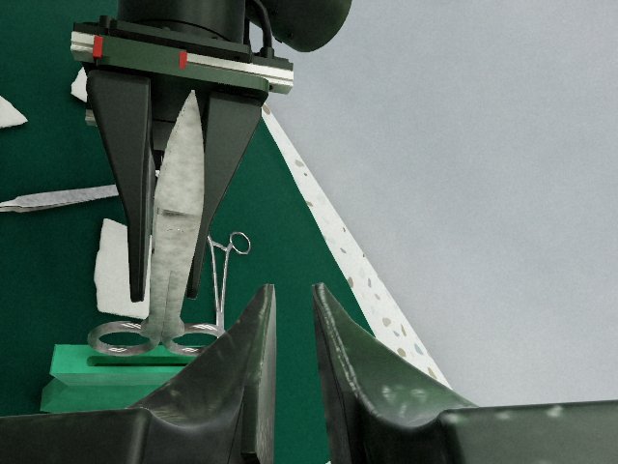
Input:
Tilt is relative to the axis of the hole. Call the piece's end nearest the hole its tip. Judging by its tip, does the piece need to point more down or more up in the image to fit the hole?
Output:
up
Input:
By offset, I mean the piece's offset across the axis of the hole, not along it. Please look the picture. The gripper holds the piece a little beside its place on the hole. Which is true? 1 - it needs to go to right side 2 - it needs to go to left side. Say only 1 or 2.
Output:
2
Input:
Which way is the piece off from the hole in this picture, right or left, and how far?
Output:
Right, 2 mm
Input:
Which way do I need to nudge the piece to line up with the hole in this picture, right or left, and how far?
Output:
Left, 2 mm
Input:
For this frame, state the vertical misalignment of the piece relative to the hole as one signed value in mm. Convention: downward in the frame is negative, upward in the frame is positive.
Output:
+2 mm
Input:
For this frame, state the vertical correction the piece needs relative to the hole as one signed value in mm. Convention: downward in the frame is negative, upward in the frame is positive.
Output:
-2 mm
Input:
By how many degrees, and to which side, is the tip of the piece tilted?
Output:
3° to the left
